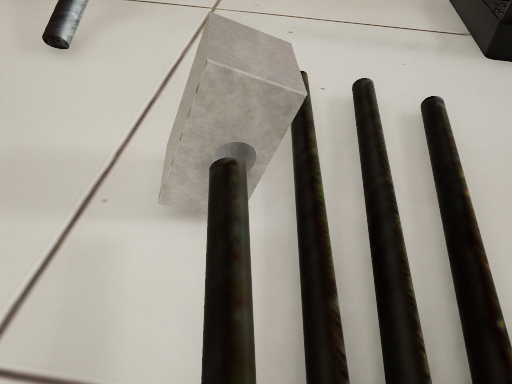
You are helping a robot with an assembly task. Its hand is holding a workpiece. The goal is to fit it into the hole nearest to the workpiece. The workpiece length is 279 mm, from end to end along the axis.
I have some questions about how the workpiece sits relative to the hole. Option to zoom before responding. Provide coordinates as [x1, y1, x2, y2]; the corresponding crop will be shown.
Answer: [80, 80, 300, 300]
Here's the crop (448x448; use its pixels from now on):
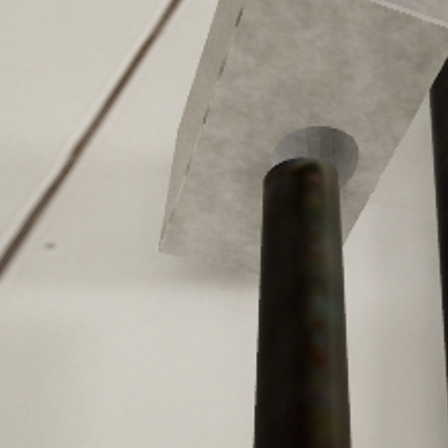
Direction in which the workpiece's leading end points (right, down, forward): [-0.05, -0.75, 0.66]
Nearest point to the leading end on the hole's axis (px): (318, 202)
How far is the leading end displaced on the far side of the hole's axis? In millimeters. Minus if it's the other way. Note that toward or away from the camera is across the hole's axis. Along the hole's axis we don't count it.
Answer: -5.6
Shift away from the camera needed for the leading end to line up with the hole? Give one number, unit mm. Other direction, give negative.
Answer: 5.6
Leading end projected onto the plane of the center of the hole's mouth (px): (301, 143)
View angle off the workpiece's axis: 46°
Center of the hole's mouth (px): (316, 160)
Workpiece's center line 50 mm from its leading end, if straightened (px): (307, 357)
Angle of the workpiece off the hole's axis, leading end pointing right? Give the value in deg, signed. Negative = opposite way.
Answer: 1
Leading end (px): (302, 184)
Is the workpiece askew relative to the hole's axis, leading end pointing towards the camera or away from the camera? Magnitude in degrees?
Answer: Towards, 5°
